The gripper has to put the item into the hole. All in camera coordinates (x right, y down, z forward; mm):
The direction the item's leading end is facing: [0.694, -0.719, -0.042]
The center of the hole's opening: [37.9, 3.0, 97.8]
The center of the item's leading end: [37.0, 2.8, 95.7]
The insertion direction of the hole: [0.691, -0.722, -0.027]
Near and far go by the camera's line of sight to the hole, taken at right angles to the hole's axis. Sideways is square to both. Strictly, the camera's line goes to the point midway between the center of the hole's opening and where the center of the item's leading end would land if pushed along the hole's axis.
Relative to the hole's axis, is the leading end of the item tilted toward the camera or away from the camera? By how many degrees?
toward, 1°
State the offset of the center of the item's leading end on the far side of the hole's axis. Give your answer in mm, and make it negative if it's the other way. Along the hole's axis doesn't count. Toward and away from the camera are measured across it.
-2.3
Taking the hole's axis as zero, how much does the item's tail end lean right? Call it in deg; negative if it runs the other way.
-1
